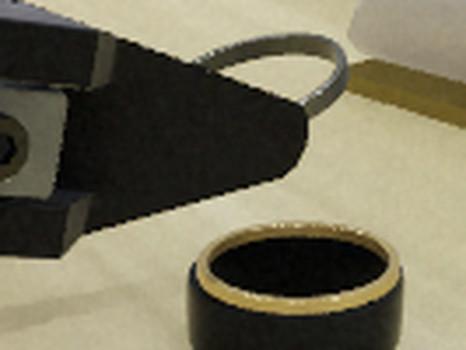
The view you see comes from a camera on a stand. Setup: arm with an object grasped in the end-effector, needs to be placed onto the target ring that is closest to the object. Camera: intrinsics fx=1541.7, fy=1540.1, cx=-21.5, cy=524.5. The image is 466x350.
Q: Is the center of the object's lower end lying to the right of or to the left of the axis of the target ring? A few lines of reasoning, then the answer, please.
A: Leading end at [252, 98], target ring at [297, 257]
Gap along the axis ≈ 14.0 mm
Pushed straight on, it lands at [252, 220]
Its miss has a component of 46.0 px left
Scale that way ≈ 9.26 px/mm
Offset = 46.0 / 9.26 = 5.0 mm
Answer: left
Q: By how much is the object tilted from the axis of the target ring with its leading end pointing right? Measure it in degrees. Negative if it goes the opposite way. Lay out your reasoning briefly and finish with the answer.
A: Leading end at [252, 98]
10 mm back along its center line: [232, 11]
If it were straight, that would be at [252, 4]
The difference has a component of 19.7 px left
At about 9.71 px/mm, that's 19.7 / 9.71 = 2.0 mm
Its upper end leans asin(2.0 / 10) = 12° that way, so its leading end points right
Answer: 12
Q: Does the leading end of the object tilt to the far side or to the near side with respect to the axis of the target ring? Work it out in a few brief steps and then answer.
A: If it were straight, the object would be seen about 72° from end-on
It's seen about 65° from end-on
Its upper end leans 72 - 65 = 7° to the near side, so its leading end points to the far side
Answer: far side
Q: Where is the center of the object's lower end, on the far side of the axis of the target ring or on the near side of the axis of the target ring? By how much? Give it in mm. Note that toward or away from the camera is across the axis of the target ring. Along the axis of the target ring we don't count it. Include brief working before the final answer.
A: Leading end at [252, 98], target ring at [297, 257]
Gap along the axis ≈ 14.0 mm
Pushed straight on, it lands at [252, 220]
Its miss has a component of 37.9 px to the far side
Scale that way ≈ 3.53 px/mm
Offset = 37.9 / 3.53 = 10.7 mm
Answer: far side, 10.7 mm
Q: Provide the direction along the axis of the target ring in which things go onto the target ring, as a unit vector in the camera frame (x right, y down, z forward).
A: [0.09, 0.84, 0.53]
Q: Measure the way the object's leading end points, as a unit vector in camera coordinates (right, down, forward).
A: [0.31, 0.74, 0.59]
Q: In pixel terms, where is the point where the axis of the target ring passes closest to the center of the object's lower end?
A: [300, 129]
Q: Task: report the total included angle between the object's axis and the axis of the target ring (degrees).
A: 14 degrees
